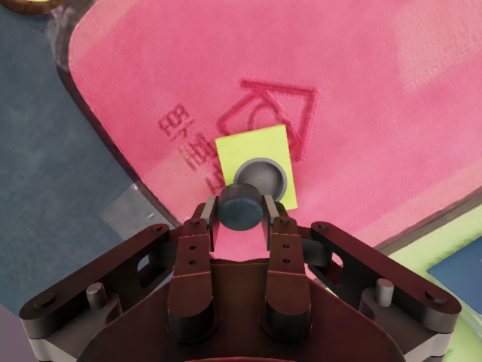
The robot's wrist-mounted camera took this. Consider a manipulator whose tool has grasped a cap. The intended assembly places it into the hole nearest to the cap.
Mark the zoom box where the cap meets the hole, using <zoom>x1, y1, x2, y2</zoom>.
<zoom>170, 120, 320, 270</zoom>
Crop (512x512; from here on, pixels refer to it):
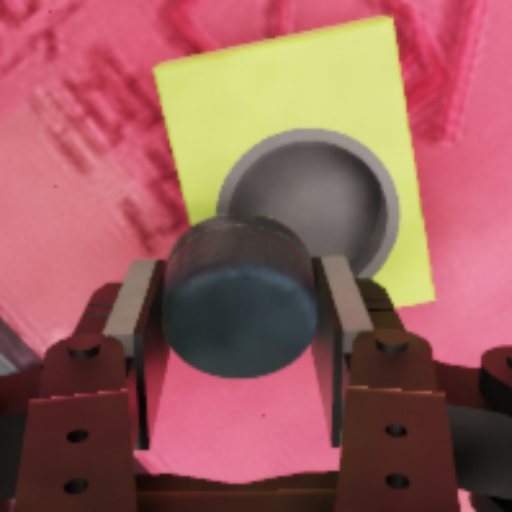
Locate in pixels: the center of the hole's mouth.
(307, 218)
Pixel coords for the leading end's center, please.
(239, 271)
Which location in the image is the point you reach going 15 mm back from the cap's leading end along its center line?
(239, 320)
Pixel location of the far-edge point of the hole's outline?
(312, 292)
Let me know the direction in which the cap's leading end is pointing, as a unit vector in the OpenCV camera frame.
[-0.01, -0.57, 0.82]
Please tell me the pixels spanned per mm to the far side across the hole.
4.3
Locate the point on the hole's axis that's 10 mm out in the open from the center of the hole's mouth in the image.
(310, 232)
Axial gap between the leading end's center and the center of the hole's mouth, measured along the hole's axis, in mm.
10 mm
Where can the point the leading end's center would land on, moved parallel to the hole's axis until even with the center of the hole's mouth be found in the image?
(240, 255)
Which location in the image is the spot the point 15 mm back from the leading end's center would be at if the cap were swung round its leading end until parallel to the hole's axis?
(237, 299)
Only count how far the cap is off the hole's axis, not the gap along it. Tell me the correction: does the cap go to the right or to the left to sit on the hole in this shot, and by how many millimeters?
To the right, 16 millimeters
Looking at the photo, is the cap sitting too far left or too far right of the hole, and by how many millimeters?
Too far left, 16 mm
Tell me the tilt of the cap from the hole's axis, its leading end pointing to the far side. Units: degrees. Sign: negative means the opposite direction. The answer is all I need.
-19
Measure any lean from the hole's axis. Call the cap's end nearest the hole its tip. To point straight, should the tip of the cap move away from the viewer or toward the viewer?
away
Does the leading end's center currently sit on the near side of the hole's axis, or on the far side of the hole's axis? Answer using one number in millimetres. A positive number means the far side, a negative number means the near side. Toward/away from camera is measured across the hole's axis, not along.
+7
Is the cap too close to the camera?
No.
